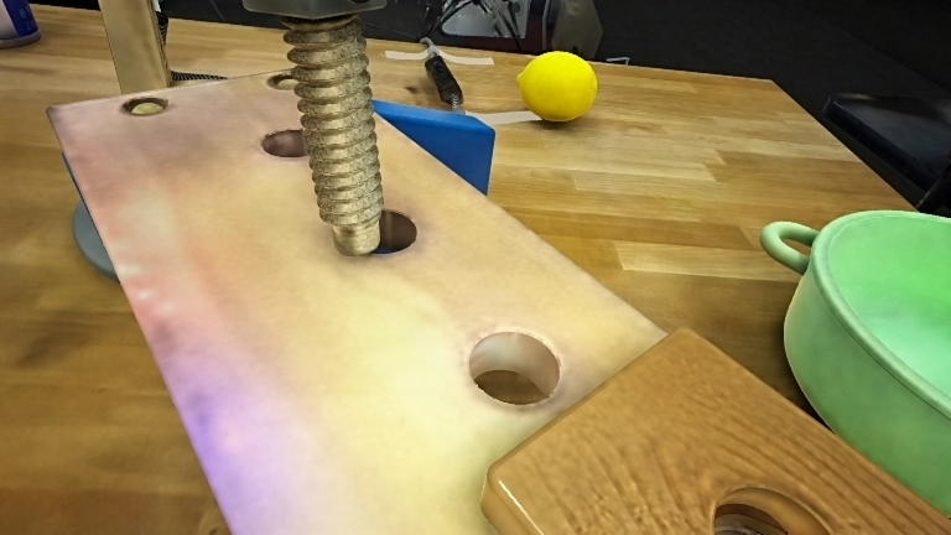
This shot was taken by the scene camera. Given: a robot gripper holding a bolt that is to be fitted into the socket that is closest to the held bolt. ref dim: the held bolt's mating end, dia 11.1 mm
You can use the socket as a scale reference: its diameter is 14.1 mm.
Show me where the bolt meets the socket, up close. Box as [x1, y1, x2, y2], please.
[150, 0, 490, 340]
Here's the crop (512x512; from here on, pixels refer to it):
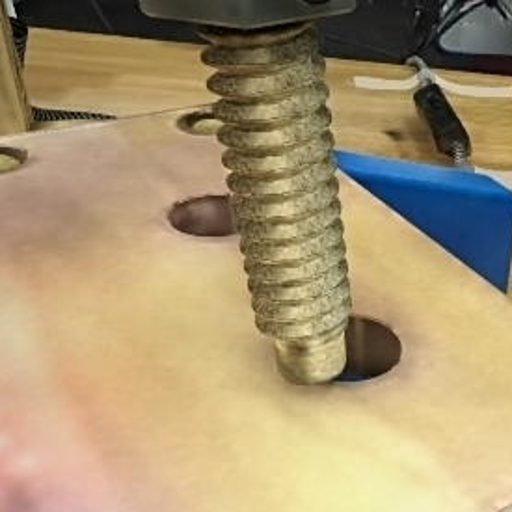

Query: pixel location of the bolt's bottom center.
[312, 367]

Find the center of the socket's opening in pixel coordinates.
[347, 345]

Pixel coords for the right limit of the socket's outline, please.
[401, 344]

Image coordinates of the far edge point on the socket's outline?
[345, 314]

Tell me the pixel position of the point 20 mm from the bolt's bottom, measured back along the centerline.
[289, 219]

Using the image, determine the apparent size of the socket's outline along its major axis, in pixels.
109

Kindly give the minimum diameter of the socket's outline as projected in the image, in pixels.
65

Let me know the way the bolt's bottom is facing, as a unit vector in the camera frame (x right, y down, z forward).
[-0.02, 0.77, 0.64]

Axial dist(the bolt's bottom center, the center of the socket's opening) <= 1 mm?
yes

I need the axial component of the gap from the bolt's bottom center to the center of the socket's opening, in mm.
0.9

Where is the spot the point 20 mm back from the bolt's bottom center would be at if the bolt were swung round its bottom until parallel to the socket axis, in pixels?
[303, 223]

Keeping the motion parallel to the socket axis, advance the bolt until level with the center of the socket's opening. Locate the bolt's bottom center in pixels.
[312, 373]

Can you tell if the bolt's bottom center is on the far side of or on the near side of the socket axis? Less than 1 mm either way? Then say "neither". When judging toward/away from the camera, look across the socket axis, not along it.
near side

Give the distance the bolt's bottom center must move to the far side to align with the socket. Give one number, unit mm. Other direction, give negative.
+5.4

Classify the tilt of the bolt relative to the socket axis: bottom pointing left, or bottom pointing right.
right

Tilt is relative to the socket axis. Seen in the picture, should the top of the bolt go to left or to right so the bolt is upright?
right

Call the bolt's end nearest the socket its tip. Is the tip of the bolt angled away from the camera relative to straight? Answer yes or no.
no

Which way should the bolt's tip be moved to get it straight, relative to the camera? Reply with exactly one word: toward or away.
away
